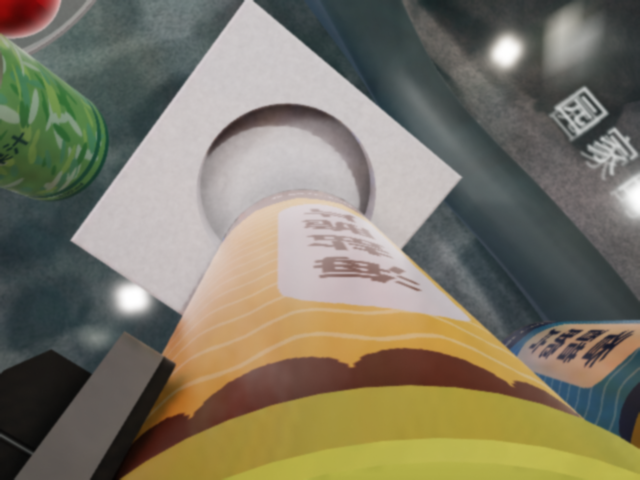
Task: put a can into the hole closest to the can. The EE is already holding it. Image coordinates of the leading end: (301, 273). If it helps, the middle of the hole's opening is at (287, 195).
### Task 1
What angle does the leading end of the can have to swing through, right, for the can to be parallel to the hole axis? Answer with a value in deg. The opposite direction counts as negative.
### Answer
-1

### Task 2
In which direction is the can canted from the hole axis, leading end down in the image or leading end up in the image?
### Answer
down

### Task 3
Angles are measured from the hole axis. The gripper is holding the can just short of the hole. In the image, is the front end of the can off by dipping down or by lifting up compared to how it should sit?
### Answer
down

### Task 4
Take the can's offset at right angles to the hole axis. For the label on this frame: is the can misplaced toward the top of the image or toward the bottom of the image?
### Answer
Bottom

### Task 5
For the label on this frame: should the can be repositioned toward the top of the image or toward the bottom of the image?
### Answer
Top
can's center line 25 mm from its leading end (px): (304, 289)
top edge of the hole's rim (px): (285, 103)
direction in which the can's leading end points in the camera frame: [-0.07, -0.17, 0.98]
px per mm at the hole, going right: 2.5
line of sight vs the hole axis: 11 degrees

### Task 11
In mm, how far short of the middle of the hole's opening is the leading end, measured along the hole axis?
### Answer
Hard to tell when looking along the axis: about 0 to 20 mm. A look from the side would help.
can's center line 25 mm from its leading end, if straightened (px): (305, 295)
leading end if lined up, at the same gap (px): (287, 197)
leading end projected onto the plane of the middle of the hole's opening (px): (300, 269)
